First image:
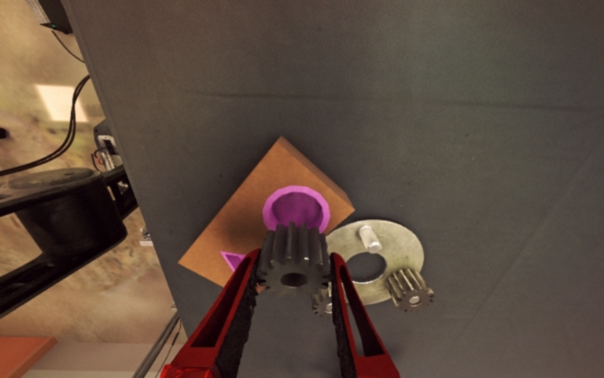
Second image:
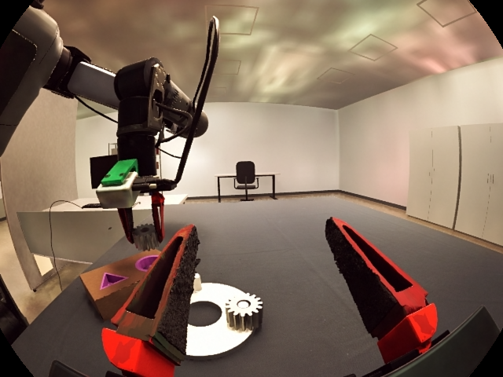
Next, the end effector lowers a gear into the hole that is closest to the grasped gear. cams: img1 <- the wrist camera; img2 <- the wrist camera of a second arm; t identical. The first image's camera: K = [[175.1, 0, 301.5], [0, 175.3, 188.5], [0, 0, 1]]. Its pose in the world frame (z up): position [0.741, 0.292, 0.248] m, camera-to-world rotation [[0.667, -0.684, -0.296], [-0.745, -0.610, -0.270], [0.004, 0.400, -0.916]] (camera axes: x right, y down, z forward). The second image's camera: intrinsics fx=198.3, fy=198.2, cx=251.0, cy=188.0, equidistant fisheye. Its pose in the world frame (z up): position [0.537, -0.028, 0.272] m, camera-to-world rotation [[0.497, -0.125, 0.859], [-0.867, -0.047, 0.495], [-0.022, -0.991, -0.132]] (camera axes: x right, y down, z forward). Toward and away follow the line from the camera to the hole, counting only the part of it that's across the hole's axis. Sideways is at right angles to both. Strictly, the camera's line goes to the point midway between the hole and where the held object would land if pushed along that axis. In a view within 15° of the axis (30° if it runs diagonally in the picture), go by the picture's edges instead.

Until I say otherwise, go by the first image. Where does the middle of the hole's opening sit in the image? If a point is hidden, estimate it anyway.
[296, 216]
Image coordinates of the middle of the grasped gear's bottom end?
[295, 243]
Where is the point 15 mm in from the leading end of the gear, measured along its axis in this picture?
[294, 263]
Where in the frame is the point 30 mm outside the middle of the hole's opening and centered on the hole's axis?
[295, 240]
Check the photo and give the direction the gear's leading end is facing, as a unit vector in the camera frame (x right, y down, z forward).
[-0.01, -0.56, 0.83]
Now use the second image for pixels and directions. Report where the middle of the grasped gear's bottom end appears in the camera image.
[148, 243]
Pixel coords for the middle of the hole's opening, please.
[151, 262]
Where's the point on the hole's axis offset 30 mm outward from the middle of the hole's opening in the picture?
[148, 245]
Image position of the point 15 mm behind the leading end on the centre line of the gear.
[146, 235]
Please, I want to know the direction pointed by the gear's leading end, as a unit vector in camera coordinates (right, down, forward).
[-0.02, 0.95, 0.31]
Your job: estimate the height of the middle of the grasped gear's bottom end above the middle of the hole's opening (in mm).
33.3 mm
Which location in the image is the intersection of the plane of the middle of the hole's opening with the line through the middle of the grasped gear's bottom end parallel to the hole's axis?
[151, 262]
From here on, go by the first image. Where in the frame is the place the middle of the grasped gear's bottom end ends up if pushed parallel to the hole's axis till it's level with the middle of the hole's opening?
[296, 216]
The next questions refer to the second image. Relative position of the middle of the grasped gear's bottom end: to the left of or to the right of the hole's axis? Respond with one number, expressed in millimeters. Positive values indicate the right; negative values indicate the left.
0.4
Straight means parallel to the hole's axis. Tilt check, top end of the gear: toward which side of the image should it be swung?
Right
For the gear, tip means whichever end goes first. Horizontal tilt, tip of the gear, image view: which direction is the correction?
Left
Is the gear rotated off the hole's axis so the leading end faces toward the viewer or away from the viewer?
away
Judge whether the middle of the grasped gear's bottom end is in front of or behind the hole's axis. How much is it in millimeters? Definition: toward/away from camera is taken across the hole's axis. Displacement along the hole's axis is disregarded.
0.0 mm
